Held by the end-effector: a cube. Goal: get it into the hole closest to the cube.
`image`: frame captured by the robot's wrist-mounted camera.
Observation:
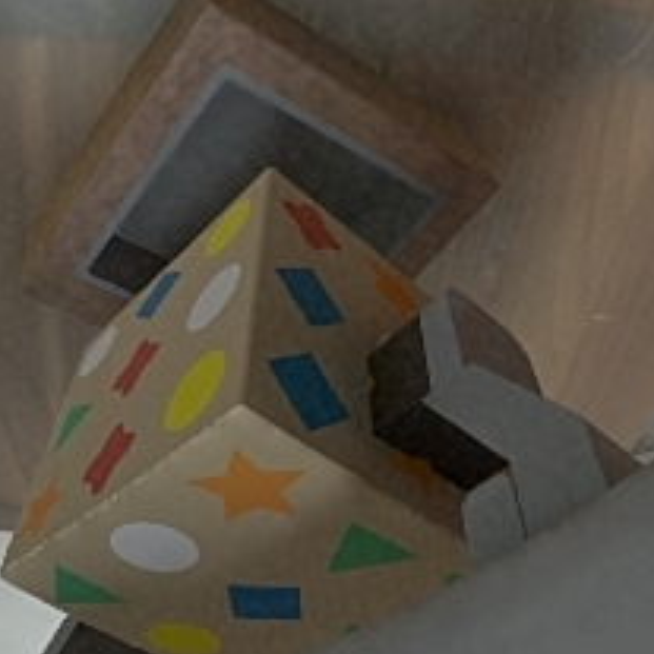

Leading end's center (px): [282, 348]
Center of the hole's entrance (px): [260, 238]
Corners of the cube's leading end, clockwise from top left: [84, 345], [270, 163], [487, 339], [291, 478]
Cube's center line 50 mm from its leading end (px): [267, 578]
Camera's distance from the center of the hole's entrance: 16.2 cm
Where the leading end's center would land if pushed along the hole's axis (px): [262, 242]
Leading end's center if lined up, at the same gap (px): [280, 344]
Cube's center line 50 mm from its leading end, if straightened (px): [331, 592]

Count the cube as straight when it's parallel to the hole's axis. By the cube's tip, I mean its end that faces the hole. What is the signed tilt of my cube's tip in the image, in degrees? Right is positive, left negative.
9°

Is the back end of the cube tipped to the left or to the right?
left

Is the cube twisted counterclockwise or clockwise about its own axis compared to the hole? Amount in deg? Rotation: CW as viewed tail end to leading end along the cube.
Clockwise, 6 deg

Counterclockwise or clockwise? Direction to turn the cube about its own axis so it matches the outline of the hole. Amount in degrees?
Counterclockwise, 6 deg

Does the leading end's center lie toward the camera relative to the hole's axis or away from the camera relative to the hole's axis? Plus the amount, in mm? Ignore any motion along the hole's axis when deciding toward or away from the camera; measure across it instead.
Away, 1 mm

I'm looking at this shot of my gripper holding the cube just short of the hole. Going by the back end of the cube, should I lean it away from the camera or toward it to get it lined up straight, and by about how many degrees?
Away from the camera, 7°
